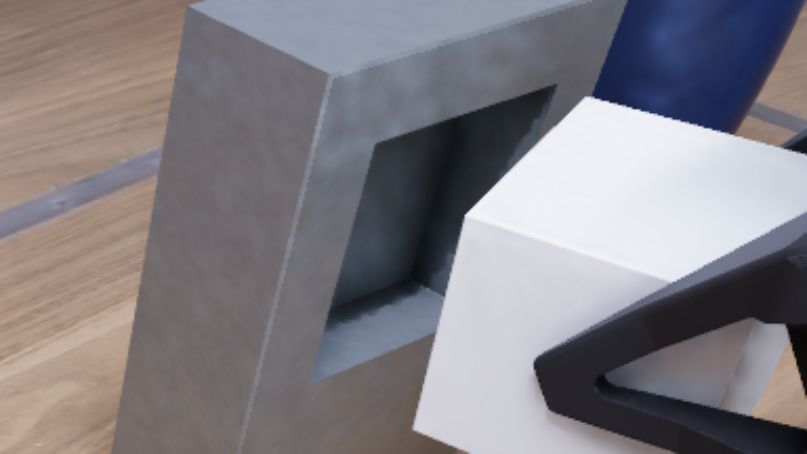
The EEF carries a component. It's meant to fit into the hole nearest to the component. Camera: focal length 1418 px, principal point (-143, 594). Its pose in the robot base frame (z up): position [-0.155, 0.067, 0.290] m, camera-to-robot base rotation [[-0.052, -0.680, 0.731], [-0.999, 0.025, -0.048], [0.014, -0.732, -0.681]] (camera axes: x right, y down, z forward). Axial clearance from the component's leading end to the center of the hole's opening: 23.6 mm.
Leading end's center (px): (496, 267)
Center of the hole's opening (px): (429, 238)
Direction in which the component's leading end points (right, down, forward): [-0.74, -0.44, 0.51]
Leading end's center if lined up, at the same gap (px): (501, 276)
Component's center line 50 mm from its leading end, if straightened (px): (669, 360)
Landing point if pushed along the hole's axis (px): (424, 228)
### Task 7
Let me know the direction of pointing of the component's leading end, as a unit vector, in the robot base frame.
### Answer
[0.72, 0.70, -0.03]
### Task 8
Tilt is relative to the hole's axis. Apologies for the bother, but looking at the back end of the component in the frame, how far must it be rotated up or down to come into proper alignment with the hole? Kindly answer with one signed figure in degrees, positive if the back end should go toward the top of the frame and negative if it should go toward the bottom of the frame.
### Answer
-9°
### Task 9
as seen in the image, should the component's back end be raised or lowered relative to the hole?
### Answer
it should be lowered.
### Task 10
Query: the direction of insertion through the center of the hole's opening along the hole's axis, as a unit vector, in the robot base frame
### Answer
[0.87, 0.49, 0.00]
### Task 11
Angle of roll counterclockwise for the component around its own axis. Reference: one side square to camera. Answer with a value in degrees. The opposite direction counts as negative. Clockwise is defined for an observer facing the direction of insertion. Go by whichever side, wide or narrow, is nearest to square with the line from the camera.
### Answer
35
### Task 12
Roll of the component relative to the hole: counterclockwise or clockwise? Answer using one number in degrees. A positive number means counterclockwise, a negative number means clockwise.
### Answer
8
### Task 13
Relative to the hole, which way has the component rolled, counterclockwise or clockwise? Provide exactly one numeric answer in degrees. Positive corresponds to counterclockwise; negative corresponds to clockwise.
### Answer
8
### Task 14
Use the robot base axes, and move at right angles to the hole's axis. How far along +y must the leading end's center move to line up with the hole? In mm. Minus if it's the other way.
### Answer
-3
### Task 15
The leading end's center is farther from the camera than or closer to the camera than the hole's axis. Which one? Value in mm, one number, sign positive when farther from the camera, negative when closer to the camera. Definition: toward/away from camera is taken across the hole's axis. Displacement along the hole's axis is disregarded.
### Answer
-5
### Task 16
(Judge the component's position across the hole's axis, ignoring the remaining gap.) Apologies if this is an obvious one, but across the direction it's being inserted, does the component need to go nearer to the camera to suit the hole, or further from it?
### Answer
further
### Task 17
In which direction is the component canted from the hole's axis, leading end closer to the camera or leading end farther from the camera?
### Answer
Closer
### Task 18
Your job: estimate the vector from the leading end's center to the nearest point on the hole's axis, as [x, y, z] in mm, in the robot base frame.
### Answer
[1.8, -3.2, -3.8]
